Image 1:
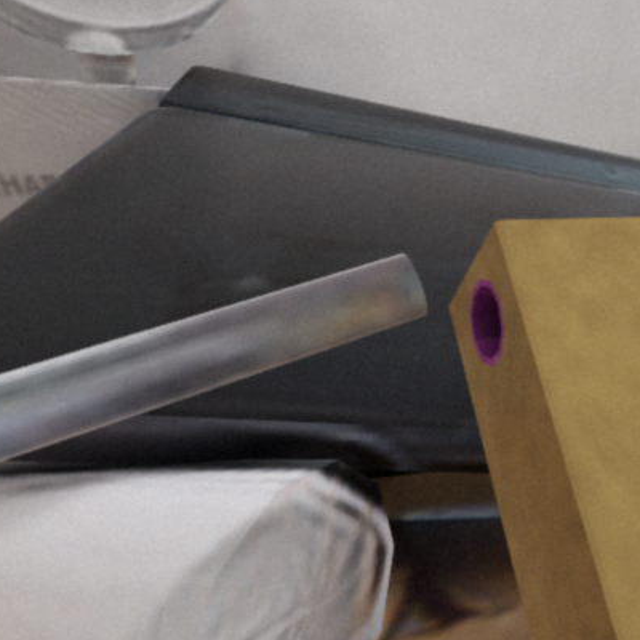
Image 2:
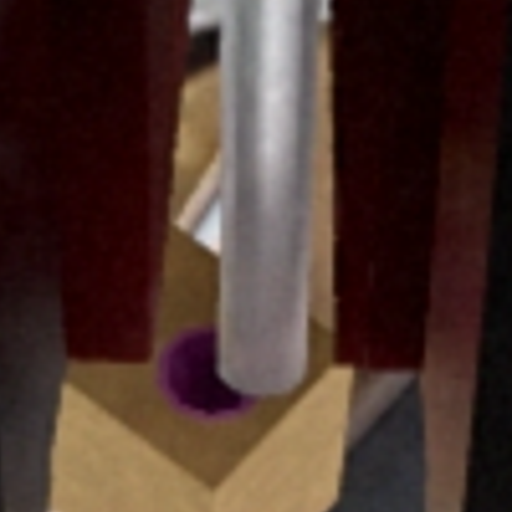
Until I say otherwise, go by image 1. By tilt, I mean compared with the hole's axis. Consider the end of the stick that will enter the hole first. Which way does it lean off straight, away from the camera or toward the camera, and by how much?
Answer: Toward the camera, 6°
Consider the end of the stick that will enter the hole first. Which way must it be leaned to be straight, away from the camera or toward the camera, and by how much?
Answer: Away from the camera, 6°
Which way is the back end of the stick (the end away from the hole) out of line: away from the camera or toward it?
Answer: Away from the camera
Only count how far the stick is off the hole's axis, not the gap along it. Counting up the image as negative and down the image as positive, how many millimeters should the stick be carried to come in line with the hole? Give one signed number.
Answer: +5 mm
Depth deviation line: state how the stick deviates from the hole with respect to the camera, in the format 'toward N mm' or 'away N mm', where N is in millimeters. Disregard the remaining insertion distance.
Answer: away 2 mm
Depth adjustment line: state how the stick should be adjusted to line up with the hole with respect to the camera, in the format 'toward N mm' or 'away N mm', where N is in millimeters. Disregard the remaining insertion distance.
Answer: toward 2 mm
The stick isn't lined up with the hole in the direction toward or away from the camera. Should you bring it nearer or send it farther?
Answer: Nearer
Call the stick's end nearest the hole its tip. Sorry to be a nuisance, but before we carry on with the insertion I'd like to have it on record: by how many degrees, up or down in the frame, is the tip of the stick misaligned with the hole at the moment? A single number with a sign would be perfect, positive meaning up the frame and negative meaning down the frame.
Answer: +14°
